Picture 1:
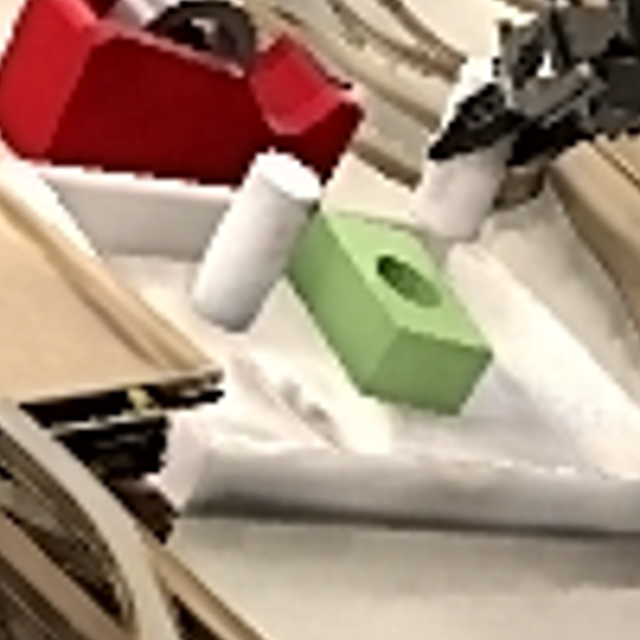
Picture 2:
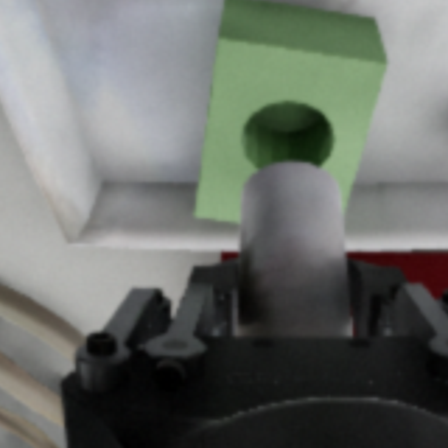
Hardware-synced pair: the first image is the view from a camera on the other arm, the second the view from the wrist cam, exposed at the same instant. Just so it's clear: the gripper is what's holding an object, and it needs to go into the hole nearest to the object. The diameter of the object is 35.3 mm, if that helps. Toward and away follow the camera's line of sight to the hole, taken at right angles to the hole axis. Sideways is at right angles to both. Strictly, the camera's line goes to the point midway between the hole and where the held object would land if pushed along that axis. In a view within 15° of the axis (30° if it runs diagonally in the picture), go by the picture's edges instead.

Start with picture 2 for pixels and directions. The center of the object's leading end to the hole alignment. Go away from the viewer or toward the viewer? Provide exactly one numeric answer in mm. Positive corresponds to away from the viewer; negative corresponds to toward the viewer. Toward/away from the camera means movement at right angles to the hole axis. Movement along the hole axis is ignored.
2.5

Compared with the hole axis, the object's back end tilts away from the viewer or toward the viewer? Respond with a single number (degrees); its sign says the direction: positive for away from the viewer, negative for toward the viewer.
9

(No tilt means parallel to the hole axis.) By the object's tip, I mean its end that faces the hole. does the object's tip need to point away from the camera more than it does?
yes

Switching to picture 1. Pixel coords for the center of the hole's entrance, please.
(408, 282)

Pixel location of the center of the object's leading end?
(443, 226)

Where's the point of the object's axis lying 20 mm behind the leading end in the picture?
(458, 188)

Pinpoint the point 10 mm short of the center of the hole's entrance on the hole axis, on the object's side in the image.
(418, 265)

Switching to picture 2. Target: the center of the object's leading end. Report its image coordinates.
(290, 190)

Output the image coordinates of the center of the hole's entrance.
(287, 140)

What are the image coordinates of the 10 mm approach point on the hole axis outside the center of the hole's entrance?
(288, 155)

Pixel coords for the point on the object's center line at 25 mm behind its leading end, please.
(292, 246)

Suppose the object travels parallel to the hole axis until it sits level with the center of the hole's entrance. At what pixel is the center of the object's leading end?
(289, 135)

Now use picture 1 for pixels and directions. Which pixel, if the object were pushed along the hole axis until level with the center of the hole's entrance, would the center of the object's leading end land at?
(410, 285)
